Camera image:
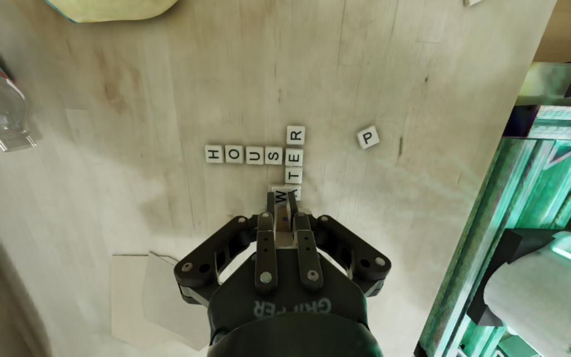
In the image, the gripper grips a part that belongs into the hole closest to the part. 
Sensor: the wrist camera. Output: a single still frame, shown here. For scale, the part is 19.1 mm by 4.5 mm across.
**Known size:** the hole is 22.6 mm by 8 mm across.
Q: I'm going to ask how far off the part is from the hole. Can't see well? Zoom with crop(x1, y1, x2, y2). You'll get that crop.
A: crop(230, 150, 330, 250)
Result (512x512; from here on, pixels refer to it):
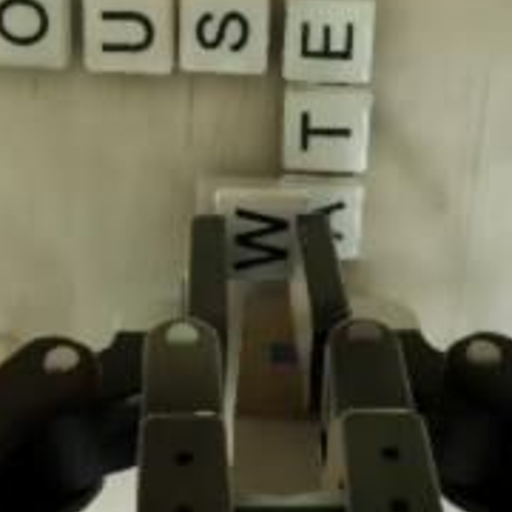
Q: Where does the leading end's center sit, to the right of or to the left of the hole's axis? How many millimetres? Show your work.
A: Leading end at (259, 276), hole at (320, 355)
Gap along the axis ≈ 17.0 mm
Pushed straight in, it lands at (257, 348)
Its miss has a component of 63.7 px to the left
Scale that way ≈ 4.63 px/mm
Offset = 63.7 / 4.63 = 13.8 mm
Answer: left, 13.8 mm
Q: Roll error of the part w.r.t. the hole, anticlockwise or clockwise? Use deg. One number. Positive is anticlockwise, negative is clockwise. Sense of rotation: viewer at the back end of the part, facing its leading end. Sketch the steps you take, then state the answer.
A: Across its leading end, its midline runs from (214, 276) to (304, 276)
Matched to the hole, that would run from (214, 274) to (304, 278)
So it's rolled about 5° anticlockwise
Answer: +5
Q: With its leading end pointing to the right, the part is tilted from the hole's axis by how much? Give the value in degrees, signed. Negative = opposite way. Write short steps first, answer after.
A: Leading end at (259, 276)
10 mm back along its center line: (261, 233)
If it were straight, that would be at (261, 232)
The difference has a component of 0.1 px to the left
At about 4.81 px/mm, that's 0.1 / 4.81 = 0.0 mm
Its back end leans asin(0.0 / 10) = 0° that way
Answer: 0
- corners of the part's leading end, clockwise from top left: (214, 271), (303, 271), (305, 281), (214, 281)
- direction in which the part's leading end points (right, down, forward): [-0.04, 0.94, 0.34]
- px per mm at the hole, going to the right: 4.7
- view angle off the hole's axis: 60°
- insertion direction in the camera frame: [-0.04, 0.95, 0.31]
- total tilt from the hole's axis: 2°
